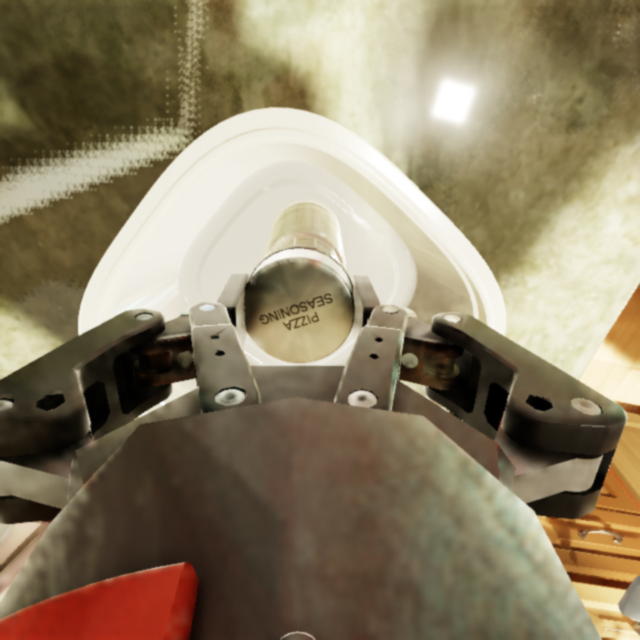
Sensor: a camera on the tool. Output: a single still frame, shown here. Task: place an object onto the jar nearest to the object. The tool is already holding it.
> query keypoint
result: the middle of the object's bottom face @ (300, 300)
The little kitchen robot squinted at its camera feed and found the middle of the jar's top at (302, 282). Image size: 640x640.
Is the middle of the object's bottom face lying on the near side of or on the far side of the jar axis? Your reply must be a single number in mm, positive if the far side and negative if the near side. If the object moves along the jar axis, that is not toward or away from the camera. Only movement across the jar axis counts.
-2.4
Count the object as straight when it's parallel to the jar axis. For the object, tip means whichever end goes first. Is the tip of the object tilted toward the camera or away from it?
away
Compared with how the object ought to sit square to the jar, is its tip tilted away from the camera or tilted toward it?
Away from the camera
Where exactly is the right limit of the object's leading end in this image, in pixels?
(354, 305)
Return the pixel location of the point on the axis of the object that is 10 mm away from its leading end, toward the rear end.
(298, 308)
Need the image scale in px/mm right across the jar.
2.2
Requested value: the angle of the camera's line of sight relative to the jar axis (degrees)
23°
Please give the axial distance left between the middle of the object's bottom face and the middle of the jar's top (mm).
24.5 mm
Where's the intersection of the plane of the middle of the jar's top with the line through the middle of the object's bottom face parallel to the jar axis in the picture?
(302, 277)
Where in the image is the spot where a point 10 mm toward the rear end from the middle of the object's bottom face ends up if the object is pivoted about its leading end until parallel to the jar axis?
(299, 311)
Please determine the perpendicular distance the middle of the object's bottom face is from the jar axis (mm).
2.5 mm
